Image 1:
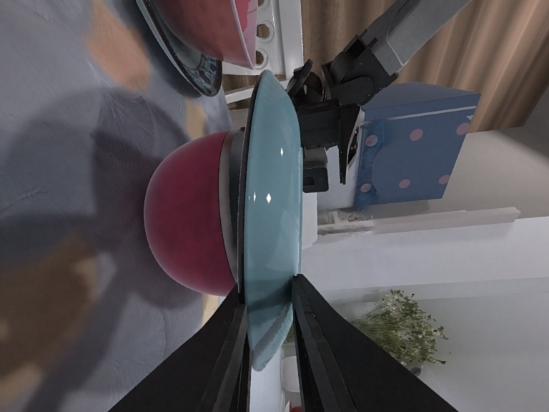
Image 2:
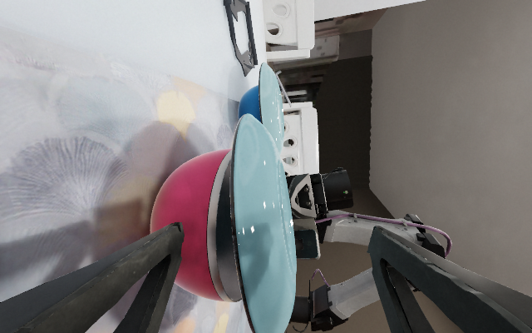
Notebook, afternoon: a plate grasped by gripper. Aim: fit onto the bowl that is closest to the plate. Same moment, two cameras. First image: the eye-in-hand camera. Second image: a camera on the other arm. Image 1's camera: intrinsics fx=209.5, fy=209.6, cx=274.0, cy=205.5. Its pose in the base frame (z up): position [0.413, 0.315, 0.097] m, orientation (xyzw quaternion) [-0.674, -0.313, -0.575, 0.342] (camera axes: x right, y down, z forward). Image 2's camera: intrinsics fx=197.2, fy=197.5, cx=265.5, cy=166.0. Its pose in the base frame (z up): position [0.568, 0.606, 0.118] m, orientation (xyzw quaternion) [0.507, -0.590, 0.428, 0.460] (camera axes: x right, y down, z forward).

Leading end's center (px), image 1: (271, 215)
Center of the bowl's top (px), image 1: (254, 211)
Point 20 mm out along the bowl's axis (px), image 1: (280, 208)
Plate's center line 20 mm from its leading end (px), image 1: (298, 216)
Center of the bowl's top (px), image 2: (247, 217)
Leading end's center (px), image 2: (265, 215)
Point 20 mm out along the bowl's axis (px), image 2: (269, 218)
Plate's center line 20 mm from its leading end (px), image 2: (287, 213)
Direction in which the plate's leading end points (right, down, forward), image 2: [-0.98, 0.15, 0.15]
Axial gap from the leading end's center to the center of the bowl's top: 13.9 mm
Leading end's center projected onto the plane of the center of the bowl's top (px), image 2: (250, 215)
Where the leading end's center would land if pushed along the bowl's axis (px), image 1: (253, 217)

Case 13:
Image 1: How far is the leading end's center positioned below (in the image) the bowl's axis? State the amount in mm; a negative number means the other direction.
4.7

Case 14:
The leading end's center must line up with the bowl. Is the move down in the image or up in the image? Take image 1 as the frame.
Up

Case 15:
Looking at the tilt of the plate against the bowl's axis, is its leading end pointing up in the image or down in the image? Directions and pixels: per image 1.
Up

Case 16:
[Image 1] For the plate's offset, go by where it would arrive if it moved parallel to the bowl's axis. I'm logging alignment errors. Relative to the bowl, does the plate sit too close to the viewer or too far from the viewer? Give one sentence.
It sits too close to the viewer.

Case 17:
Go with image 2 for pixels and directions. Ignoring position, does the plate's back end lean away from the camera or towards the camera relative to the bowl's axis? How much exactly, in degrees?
Away, 2 degrees

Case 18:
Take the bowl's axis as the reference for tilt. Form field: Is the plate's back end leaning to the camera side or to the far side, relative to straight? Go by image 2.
The back end leans 2° to the far side.
